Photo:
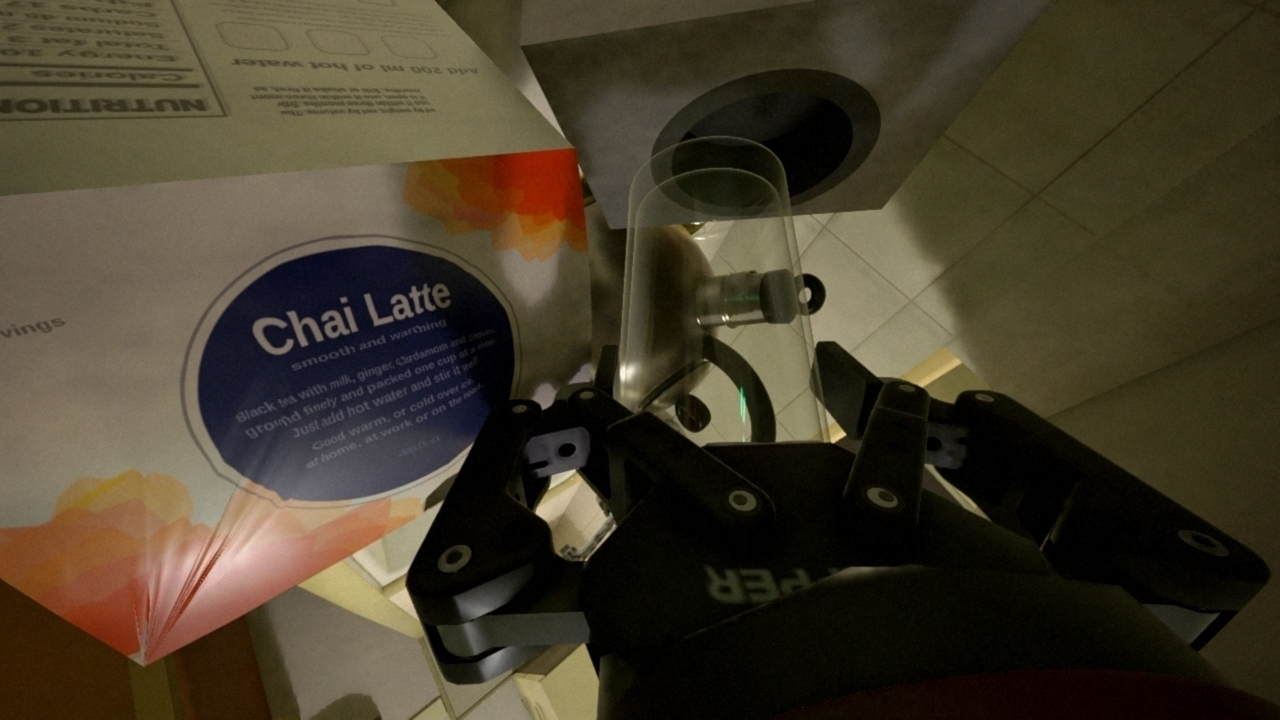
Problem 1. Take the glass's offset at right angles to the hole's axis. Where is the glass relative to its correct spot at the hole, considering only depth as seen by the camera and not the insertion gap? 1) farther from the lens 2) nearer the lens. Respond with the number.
1
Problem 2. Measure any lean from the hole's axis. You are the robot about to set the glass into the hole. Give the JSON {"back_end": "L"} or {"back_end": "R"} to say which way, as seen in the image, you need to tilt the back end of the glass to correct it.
{"back_end": "L"}
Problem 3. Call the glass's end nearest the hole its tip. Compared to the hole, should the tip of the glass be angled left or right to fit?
Right.
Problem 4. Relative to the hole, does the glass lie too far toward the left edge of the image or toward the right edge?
It lies too far toward the left edge.
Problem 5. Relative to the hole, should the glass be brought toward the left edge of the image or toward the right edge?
It should be brought toward the right edge.
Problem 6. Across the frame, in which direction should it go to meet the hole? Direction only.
right
